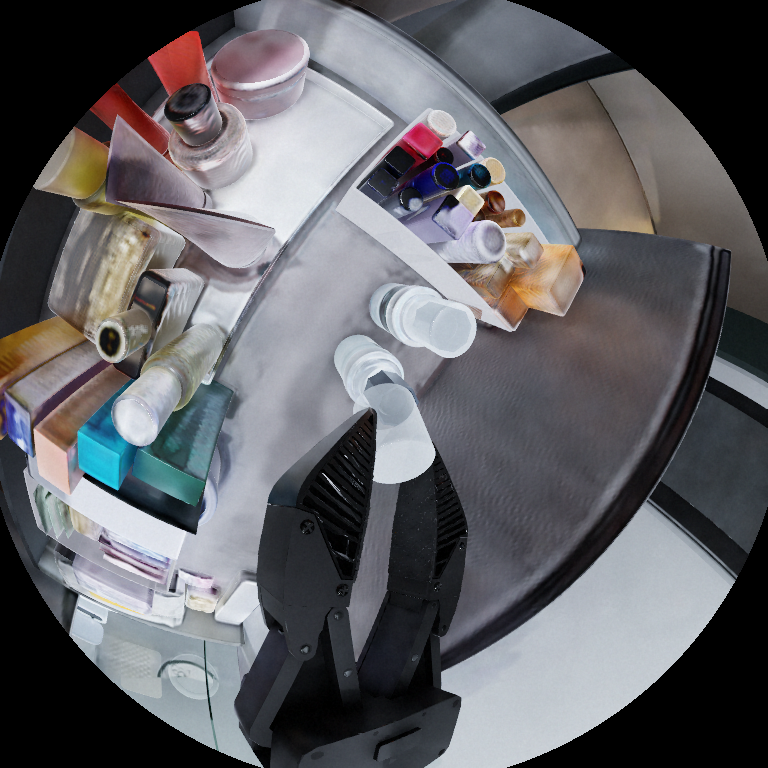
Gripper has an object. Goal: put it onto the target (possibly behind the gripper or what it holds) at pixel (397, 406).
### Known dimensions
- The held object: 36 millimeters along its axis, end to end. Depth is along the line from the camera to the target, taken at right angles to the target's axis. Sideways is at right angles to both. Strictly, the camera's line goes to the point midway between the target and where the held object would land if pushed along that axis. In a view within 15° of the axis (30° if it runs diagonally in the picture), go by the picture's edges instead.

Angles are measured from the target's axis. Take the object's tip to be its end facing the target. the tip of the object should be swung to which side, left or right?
left
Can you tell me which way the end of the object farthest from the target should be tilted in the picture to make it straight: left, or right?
Right
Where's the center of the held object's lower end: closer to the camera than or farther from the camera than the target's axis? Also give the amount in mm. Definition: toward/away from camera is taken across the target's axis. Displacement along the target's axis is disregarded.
11.1 mm closer
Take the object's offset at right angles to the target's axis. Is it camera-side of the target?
Yes.
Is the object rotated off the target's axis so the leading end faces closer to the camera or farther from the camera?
closer
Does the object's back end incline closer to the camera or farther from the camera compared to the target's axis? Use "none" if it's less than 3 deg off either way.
farther
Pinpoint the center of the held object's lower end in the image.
(384, 408)
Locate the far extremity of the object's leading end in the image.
(398, 424)
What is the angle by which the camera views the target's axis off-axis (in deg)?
36
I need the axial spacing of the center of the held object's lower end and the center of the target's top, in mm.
9.5
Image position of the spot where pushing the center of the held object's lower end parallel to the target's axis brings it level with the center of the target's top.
(378, 400)
